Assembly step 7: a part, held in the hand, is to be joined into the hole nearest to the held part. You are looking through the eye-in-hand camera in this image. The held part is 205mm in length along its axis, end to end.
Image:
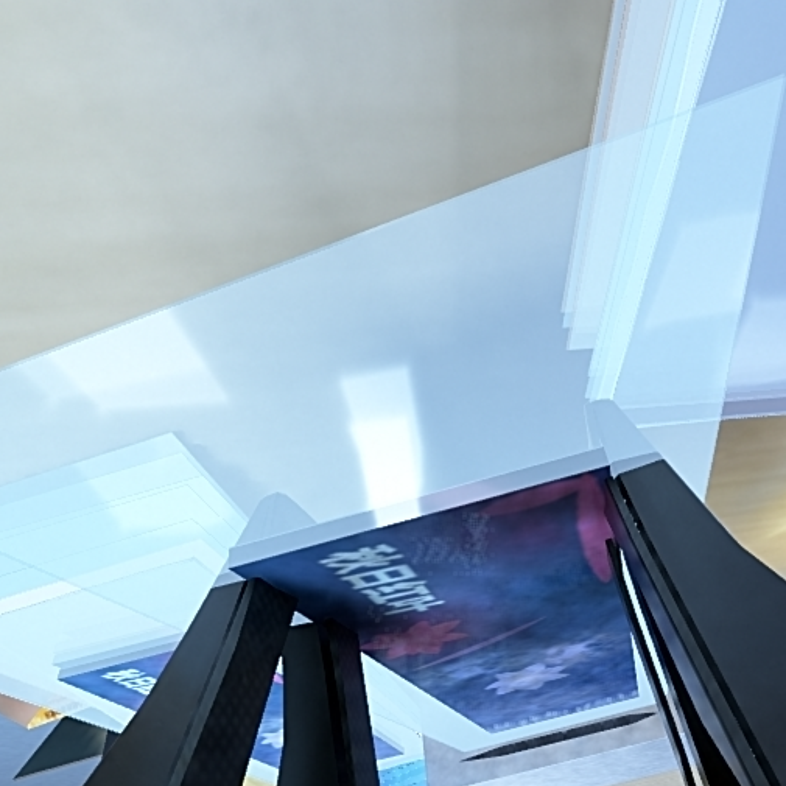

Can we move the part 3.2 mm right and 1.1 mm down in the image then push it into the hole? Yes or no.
No. That move goes the wrong way. Tilt the part's tail end 6° up in the image, pivoting on its leading end. Move the part 3.2 mm left and 1.1 mm down in the image. Then push it straight in.
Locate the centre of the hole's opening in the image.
[558, 737]
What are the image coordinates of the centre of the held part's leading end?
[564, 726]
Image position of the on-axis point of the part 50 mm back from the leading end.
[544, 699]
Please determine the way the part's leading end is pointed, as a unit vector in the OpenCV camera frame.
[0.19, 0.49, 0.85]
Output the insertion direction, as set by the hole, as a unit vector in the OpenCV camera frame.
[0.18, 0.57, 0.80]
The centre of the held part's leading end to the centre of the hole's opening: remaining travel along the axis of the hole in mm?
Hard to tell from nearly end-on: about 0 to 24 mm. A side view would settle it.
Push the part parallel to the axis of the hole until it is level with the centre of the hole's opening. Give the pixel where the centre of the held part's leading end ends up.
[566, 733]
